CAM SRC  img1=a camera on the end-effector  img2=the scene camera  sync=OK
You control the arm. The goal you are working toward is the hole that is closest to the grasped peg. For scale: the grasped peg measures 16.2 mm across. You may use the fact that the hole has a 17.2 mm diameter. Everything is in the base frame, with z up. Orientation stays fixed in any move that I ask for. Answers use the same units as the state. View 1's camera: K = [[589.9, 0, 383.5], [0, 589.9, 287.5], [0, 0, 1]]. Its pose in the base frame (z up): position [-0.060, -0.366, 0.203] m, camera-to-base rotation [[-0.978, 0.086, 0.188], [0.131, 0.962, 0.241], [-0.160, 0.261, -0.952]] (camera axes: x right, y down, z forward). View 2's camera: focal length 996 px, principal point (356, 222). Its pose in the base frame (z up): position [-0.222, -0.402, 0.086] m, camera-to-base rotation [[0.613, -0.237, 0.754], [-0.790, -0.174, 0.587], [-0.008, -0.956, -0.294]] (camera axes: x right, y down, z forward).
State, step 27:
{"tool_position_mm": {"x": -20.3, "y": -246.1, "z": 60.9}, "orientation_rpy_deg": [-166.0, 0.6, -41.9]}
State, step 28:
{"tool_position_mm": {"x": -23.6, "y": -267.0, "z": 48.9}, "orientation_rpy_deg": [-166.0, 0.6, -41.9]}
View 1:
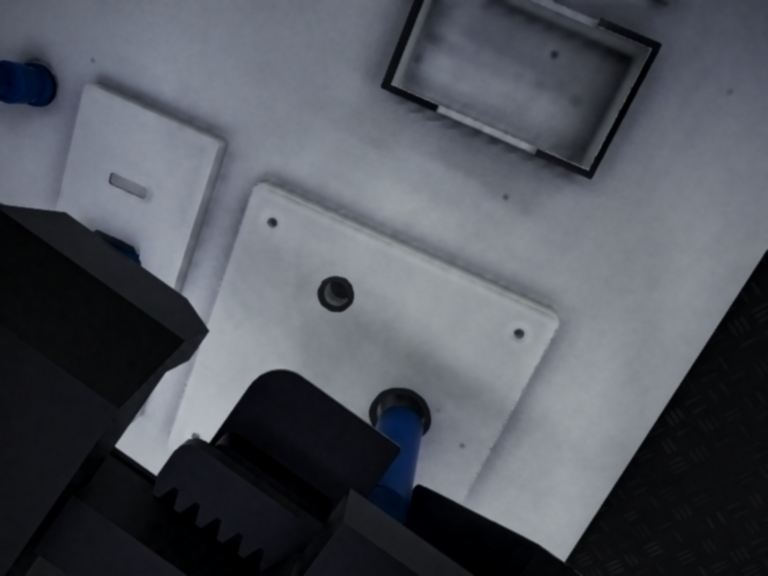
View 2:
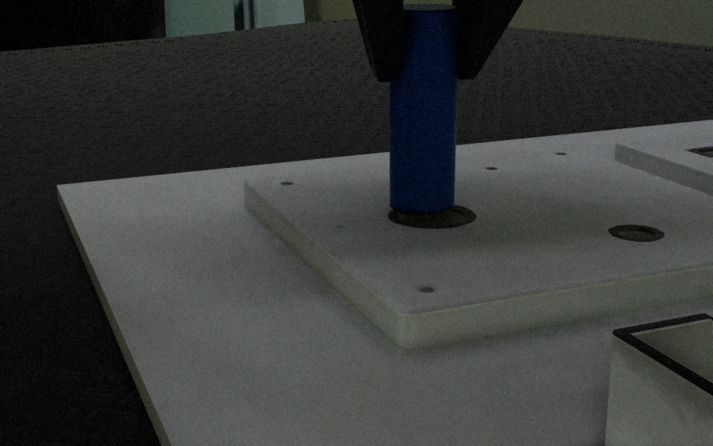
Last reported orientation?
[-166.0, 0.6, -41.9]
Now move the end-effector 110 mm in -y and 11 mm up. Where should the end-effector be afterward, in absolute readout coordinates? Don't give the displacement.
{"x": -23.6, "y": -377.0, "z": 59.9}
